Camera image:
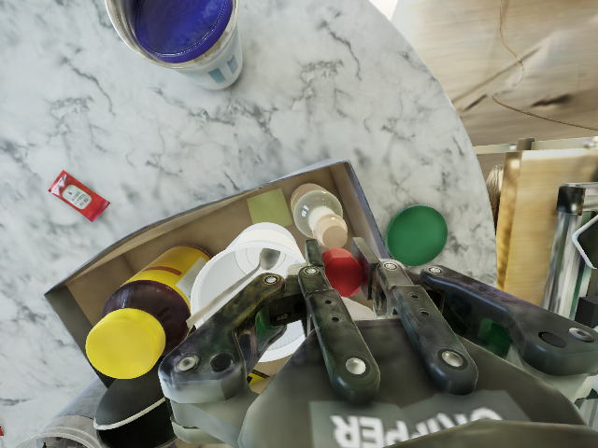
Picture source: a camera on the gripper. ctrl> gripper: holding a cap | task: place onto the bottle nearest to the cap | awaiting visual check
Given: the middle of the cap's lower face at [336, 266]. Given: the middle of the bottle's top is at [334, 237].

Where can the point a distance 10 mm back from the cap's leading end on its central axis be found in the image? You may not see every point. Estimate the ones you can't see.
[339, 273]
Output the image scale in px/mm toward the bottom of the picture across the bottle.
1.4
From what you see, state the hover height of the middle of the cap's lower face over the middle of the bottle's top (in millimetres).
28.6 mm
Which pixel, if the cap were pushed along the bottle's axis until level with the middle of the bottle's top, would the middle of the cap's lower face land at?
[327, 251]
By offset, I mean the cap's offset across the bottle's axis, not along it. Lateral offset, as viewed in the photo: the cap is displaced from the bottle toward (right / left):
Left
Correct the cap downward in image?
No
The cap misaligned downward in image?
Yes
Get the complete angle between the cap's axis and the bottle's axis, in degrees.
0.9°
